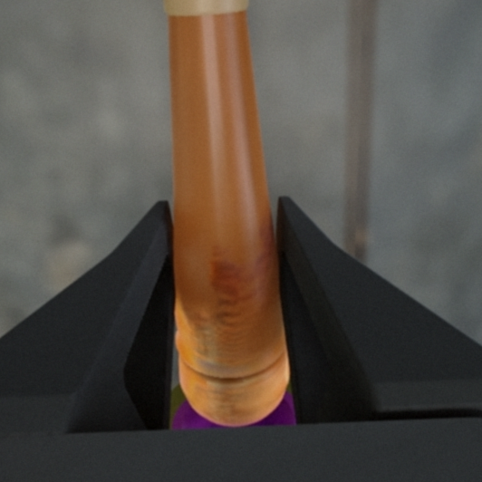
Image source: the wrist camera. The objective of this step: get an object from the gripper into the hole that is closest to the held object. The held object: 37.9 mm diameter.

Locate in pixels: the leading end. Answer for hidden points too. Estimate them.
[235, 392]
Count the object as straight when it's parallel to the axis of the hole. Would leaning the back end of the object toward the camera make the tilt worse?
Yes
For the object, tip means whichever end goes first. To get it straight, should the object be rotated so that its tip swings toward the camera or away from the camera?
Toward the camera
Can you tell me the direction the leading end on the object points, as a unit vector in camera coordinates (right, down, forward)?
[0.05, 0.76, 0.65]
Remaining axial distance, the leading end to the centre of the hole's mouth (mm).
8.6 mm
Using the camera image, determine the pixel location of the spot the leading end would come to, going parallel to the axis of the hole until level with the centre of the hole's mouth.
[237, 410]
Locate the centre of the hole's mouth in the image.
[238, 418]
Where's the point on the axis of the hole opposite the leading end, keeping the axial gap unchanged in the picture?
[236, 400]
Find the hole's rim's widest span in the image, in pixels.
113 px
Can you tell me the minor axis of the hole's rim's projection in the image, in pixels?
76 px
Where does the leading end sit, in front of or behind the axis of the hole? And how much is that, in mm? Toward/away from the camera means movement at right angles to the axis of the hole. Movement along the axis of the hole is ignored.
Behind, 4.6 mm
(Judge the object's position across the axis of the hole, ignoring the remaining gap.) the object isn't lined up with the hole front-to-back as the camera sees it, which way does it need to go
forward, toward the camera
